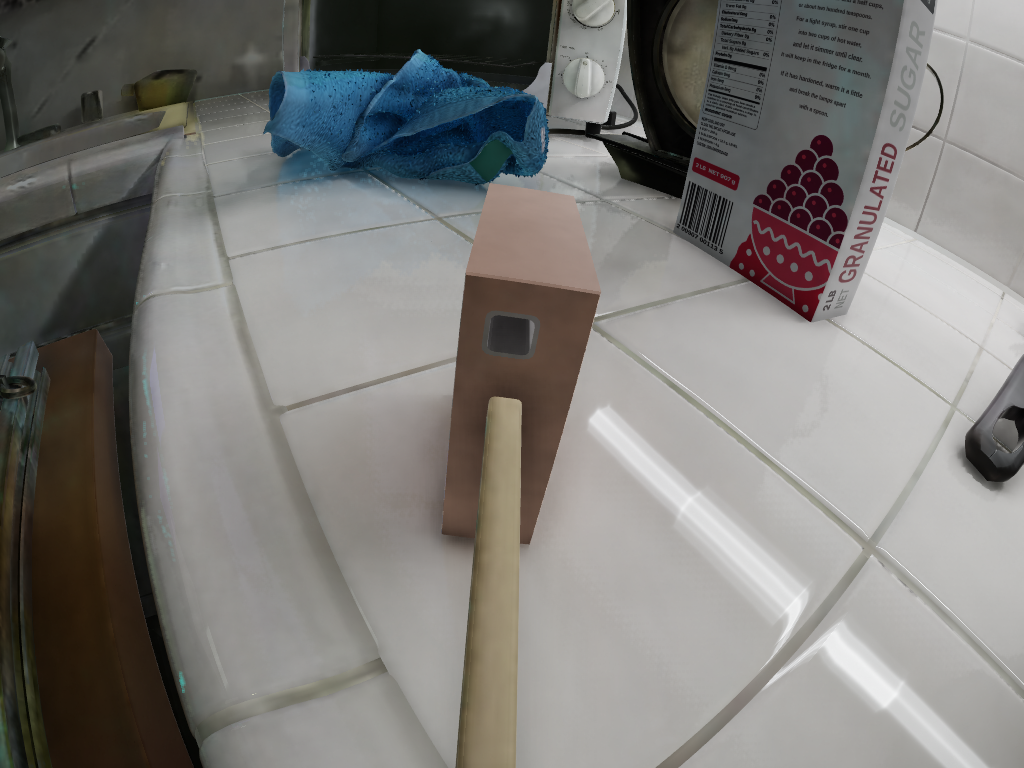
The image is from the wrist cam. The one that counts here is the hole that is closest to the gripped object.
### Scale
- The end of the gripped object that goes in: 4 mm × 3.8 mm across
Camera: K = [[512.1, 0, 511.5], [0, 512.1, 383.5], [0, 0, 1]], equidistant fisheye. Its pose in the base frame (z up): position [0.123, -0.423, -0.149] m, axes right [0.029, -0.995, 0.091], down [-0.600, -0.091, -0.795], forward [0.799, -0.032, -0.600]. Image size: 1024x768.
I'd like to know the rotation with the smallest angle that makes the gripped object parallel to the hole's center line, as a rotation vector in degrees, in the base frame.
[0, 1, 0]
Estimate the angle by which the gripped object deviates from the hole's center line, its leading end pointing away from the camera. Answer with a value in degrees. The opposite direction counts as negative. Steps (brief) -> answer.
If it were straight, the gripped object would be seen about 40° from end-on
It's seen about 41° from end-on
Its back end leans 41 - 40 = 1° farther from the camera, so its leading end points closer to the camera
So: -1
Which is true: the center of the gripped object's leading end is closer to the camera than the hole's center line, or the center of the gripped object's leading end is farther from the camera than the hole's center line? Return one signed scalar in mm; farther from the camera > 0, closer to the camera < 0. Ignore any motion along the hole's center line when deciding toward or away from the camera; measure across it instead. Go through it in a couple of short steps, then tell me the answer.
Leading end at (503, 409), hole at (510, 335)
Gap along the axis ≈ 11.9 mm
Pushed straight in, it lands at (507, 353)
Its miss has a component of 18.1 px farther from the camera
Scale that way ≈ 6.25 px/mm
Offset = 18.1 / 6.25 = 2.9 mm
So: 2.9
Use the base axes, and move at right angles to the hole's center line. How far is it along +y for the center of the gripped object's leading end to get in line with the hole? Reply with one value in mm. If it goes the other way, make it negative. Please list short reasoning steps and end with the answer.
Move right ≈ 0.2 mm, along [0.00, -1.00, 0.04]
Move farther from the camera ≈ -2.9 mm, along [0.00, -0.04, -1.00]
y: 0.2 × -1.0 + -2.9 × -0.04 = -0.1 mm
So: -0.1
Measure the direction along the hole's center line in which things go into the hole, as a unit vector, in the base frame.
[1.00, 0.00, 0.00]
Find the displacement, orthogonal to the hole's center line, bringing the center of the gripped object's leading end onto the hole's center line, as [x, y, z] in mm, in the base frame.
[0.0, -0.1, 2.9]
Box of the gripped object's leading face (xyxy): [485, 395, 522, 423]
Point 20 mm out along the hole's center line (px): (504, 438)
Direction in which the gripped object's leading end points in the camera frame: [0.02, -0.61, 0.79]
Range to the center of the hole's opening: 6.8 cm
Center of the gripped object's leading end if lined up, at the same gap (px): (507, 390)
